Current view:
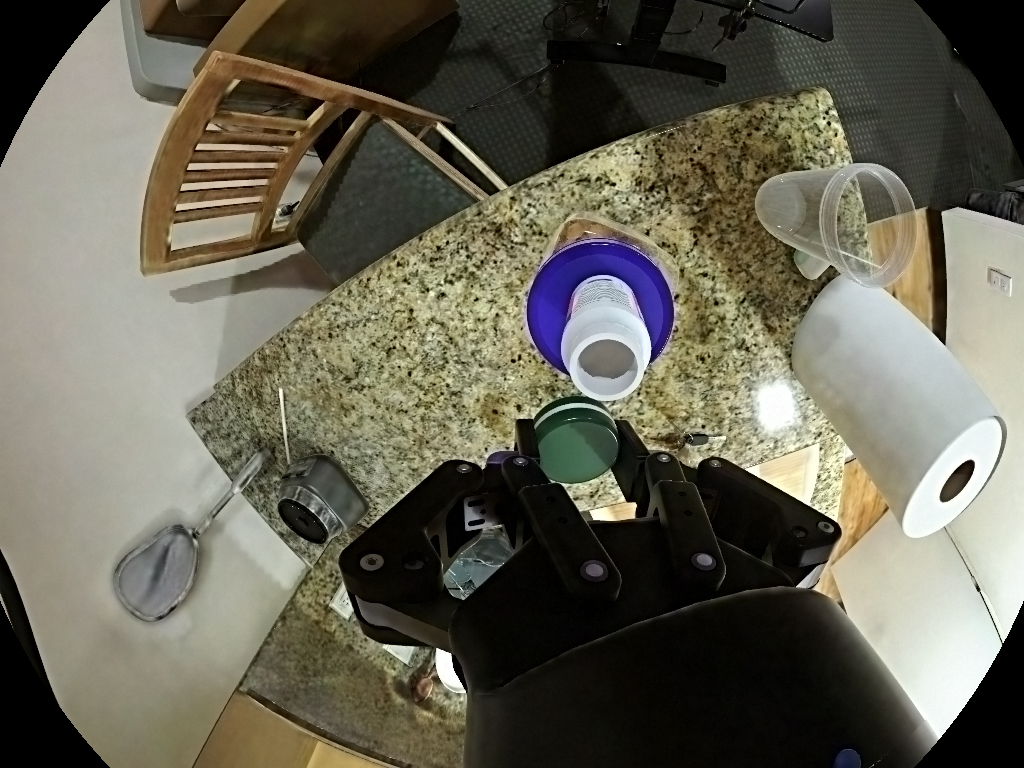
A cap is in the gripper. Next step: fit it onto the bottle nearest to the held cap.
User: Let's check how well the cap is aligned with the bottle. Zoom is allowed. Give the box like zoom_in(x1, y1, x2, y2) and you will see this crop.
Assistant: zoom_in(510, 250, 730, 470)
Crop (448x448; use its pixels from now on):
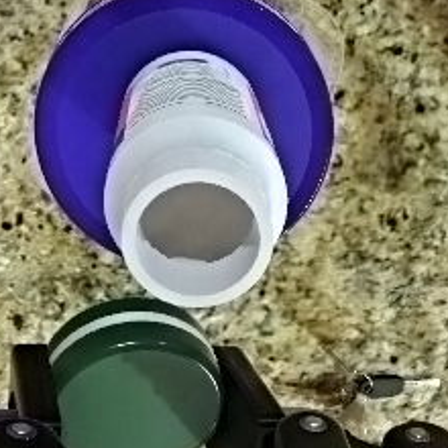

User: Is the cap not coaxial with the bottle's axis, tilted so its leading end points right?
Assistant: no

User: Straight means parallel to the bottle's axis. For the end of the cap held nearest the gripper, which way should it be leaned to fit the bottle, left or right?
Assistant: left

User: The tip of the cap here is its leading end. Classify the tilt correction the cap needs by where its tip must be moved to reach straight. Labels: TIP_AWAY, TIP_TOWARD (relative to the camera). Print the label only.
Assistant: TIP_AWAY

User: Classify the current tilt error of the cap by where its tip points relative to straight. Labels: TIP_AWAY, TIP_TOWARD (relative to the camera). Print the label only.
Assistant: TIP_TOWARD
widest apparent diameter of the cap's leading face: 174 px
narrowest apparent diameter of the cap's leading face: 133 px
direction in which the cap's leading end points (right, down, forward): [0.00, -0.53, 0.85]
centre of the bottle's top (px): (197, 241)
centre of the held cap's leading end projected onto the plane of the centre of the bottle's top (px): (135, 295)

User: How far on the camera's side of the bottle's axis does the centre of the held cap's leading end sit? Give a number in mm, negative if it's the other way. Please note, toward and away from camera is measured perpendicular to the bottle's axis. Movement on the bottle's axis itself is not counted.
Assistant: -16.0
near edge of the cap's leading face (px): (129, 297)
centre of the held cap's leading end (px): (127, 369)
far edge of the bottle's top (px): (193, 307)
